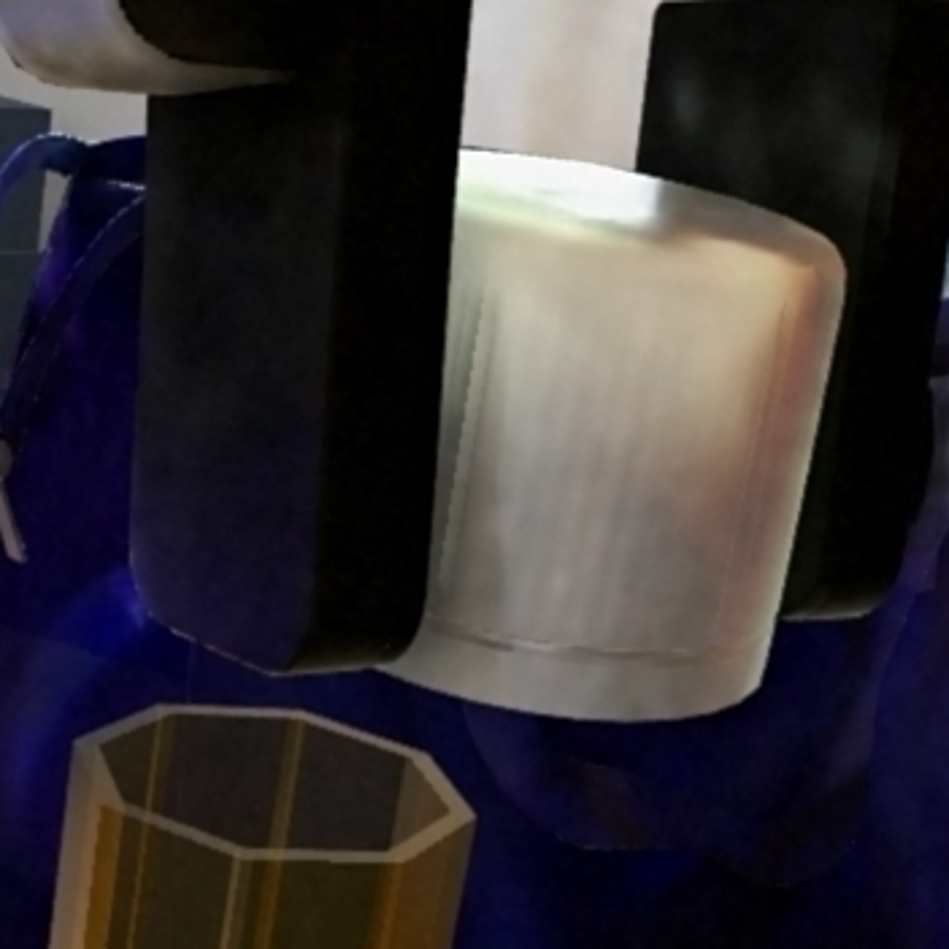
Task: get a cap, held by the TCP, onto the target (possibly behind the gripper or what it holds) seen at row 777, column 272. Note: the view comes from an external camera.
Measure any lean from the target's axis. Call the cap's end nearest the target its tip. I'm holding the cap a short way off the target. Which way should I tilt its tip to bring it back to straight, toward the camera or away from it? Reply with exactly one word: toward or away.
toward

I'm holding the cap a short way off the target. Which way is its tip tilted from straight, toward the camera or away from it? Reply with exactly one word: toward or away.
away

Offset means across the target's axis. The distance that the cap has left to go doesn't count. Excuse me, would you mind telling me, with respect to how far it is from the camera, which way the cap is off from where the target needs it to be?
Too far from the camera

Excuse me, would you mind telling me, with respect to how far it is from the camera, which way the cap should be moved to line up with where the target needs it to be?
Nearer the camera

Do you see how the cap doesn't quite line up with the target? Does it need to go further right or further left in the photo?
It needs to go further left.

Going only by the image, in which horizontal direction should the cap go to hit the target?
Leftward

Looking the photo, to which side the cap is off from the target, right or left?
Right
